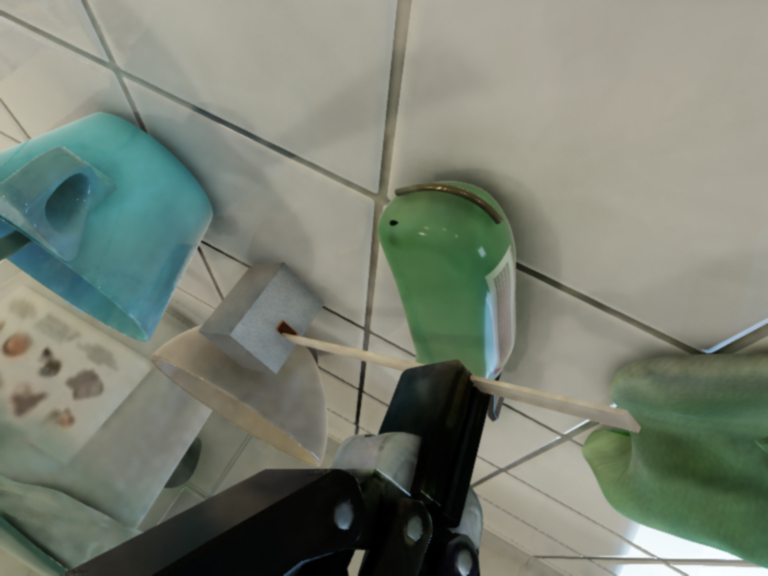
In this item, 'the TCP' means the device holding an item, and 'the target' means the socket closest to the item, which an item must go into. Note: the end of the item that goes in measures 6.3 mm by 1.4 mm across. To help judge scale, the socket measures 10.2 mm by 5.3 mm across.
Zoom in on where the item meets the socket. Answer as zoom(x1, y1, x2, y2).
zoom(240, 280, 340, 380)
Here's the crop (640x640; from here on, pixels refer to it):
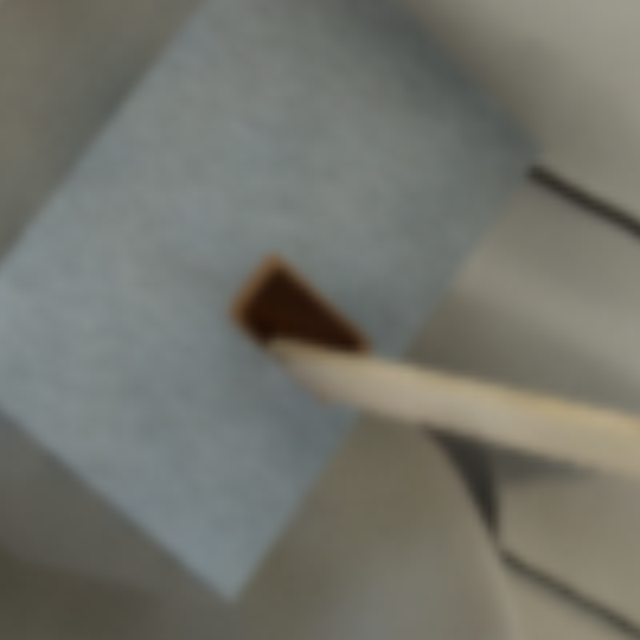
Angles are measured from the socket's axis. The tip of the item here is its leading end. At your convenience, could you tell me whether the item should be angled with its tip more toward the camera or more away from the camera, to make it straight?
Toward
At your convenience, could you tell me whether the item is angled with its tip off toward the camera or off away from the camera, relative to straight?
Away
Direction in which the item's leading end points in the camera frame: [-0.53, -0.01, 0.85]
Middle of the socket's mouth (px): (301, 330)
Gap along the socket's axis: 0 mm
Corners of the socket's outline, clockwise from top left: (276, 262), (364, 343), (326, 397), (236, 316)
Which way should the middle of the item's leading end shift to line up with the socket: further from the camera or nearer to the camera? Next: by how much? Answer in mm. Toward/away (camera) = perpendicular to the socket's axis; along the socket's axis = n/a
0 mm
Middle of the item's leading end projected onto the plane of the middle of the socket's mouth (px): (296, 367)
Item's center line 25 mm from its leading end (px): (431, 400)
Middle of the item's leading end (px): (299, 368)
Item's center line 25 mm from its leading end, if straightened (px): (483, 389)
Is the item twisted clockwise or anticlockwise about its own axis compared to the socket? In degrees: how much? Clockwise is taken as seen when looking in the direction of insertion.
0°
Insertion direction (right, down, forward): [-0.66, 0.01, 0.75]
